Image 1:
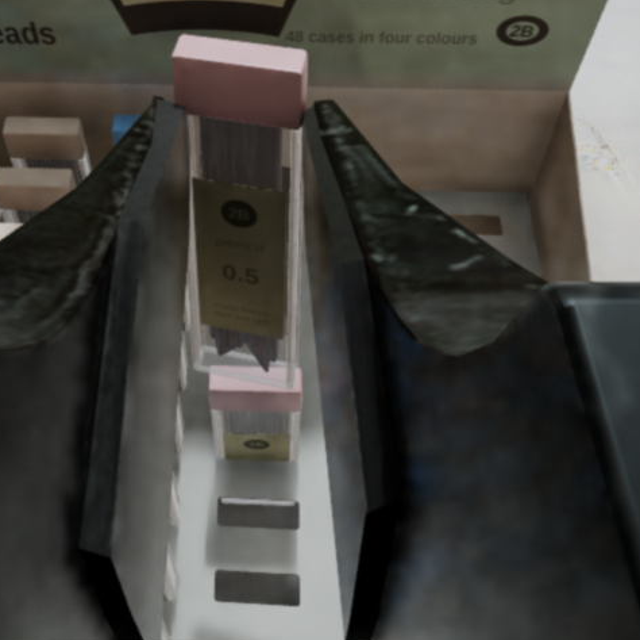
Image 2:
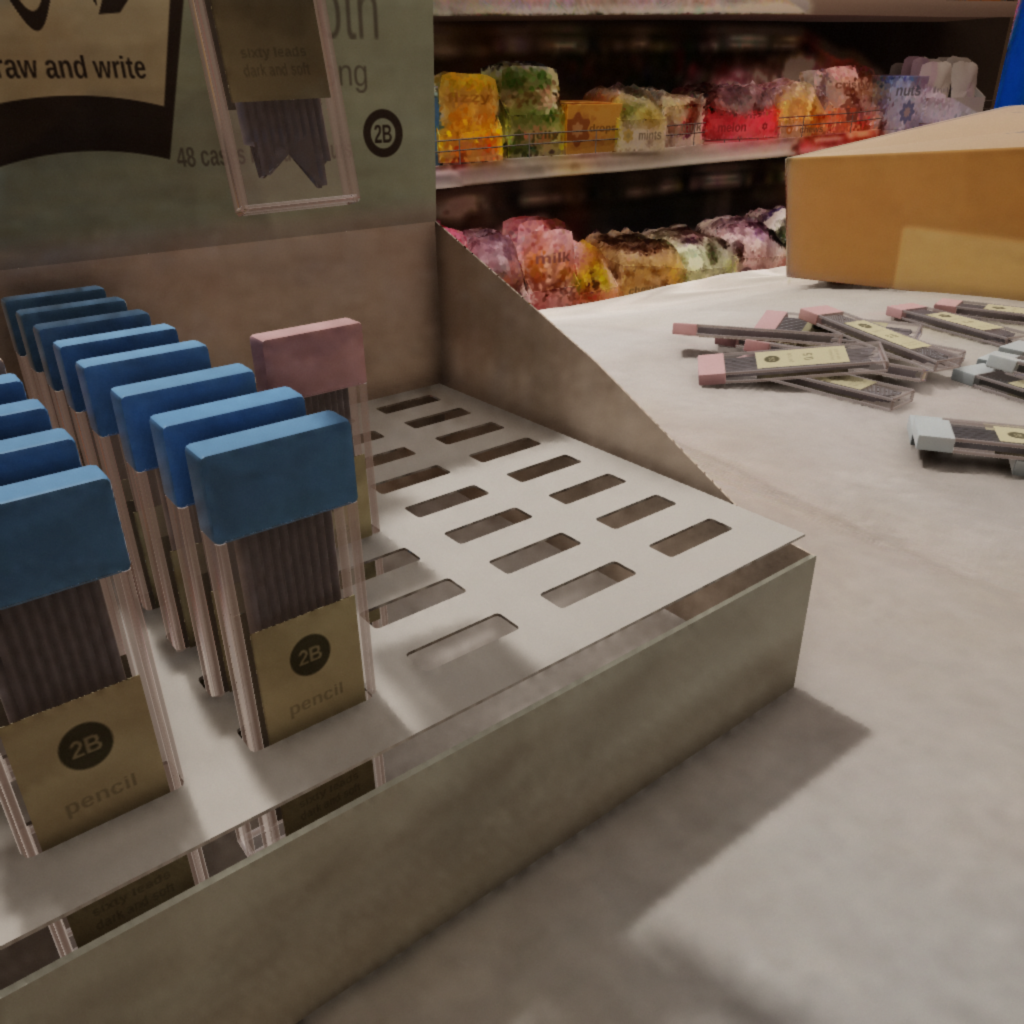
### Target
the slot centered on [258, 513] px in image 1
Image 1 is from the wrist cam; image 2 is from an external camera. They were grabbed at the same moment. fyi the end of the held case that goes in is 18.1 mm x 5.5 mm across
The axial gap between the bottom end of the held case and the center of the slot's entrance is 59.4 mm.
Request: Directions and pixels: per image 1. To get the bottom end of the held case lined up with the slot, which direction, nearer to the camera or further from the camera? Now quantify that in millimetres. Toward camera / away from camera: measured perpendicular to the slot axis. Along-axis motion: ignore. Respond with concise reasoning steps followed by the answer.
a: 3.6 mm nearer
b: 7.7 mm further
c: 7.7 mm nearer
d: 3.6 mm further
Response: Image 1: bottom at [245, 368], slot at [258, 513]
Image 2: bottom at [299, 209], slot at [370, 568]
Let g be the gap along the axis, d the offset away from image 1's camera, and s the offset to the right in image 1
s ≈ -1.5 mm
In image 1 it looks 22.8 mm out along the axis: 0.26 g + 0.97 d + 0.01 s = 22.8
In image 2 it looks 54.4 mm out along the axis: 0.87 g + 0.43 d + 0.25 s = 54.4
Solving: g = 59.2 mm, d = 7.7 mm
=> c
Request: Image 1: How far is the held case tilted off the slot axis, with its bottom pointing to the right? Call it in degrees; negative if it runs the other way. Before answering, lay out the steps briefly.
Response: Bottom at [245, 368]
50 mm back along its center line: [241, 171]
If it were straight, that would be at [239, 229]
The difference has a component of 3.9 px to the right
At about 6.84 px/mm, that's 3.9 / 6.84 = 0.6 mm
Its upper end leans asin(0.6 / 50) = 1° that way, so its bottom points to the left
=> -1
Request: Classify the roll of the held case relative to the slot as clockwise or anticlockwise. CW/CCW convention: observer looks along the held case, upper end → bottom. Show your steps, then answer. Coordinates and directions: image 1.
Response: Across its bottom, its midline runs from [196, 358] to [295, 378]
Matched to the slot, that would run from [194, 366] to [296, 370]
So it's rolled about 10° clockwise
=> clockwise
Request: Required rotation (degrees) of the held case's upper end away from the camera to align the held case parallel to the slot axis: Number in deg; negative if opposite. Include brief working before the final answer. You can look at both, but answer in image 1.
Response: If it were straight, the held case would be seen about 22° from end-on
It's seen about 33° from end-on
Its upper end leans 33 - 22 = 11° further from the camera, so its bottom points nearer to the camera
=> -11
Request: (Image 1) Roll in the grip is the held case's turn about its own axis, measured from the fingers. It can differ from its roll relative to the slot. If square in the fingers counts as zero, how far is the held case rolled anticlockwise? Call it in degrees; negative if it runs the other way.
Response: -12
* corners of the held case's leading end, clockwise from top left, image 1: [199, 345], [298, 364], [293, 392], [192, 371]
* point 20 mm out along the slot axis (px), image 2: [360, 464]
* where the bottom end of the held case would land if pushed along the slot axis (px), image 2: [340, 555]
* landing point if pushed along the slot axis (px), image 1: [249, 475]
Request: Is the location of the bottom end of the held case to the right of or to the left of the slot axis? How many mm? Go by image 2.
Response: left, 5.1 mm
